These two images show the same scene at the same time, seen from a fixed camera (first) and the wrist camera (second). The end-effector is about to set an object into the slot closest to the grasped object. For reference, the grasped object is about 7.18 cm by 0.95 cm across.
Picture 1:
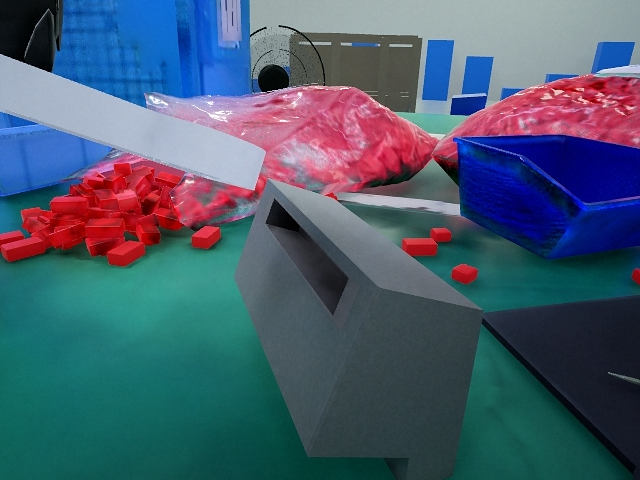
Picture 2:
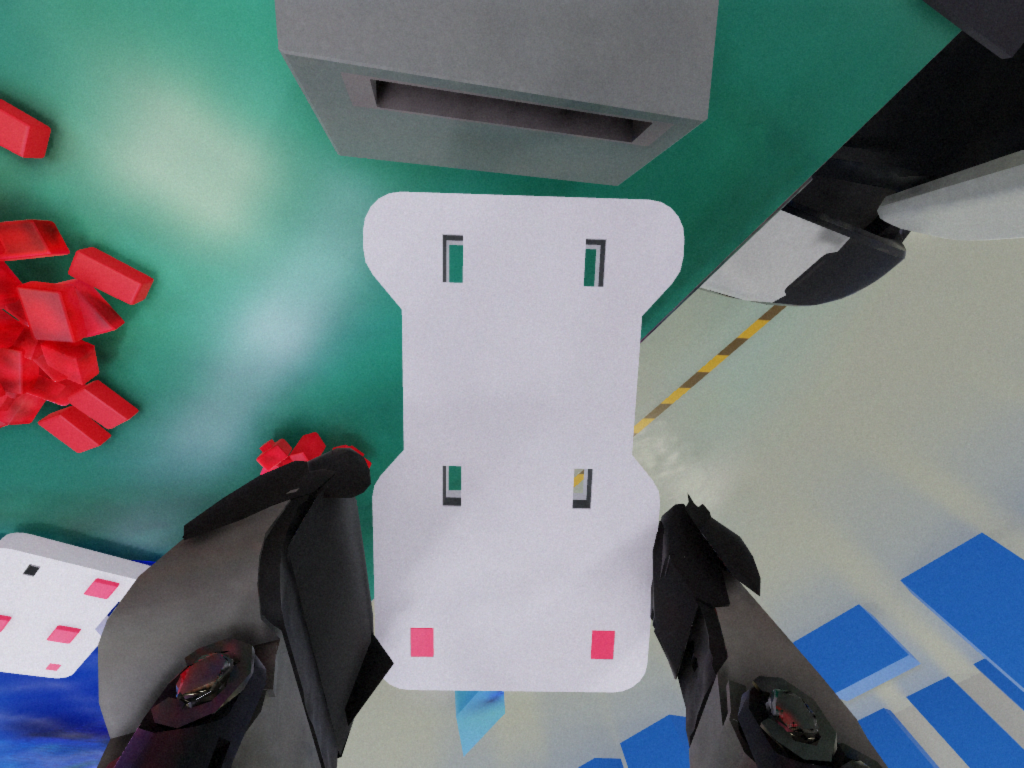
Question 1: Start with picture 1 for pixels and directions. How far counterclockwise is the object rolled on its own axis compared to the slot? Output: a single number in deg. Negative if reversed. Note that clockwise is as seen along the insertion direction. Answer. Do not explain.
12

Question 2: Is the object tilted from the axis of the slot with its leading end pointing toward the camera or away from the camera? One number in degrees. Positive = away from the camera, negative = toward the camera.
0

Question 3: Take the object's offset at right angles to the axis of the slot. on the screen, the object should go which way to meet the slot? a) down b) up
a

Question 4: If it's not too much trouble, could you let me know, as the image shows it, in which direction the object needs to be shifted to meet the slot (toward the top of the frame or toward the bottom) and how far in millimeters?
Toward the bottom of the frame, 17.5 mm

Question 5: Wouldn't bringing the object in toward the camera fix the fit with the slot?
No
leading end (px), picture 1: (232, 168)
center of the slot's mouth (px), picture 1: (297, 244)
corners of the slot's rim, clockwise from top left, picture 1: (274, 198), (348, 278), (333, 315), (265, 223)
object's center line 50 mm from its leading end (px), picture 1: (41, 102)
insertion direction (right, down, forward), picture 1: [0.87, 0.22, 0.44]
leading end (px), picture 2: (524, 203)
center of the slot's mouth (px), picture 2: (518, 115)
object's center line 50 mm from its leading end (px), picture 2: (518, 414)
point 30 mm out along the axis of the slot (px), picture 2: (516, 233)
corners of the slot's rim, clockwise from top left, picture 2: (369, 79), (653, 122), (631, 142), (376, 107)
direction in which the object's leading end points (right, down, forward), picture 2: [0.03, -0.99, -0.13]
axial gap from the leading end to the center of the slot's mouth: 27.7 mm
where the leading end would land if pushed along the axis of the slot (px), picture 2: (528, 69)
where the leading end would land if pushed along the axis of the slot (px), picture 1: (314, 193)
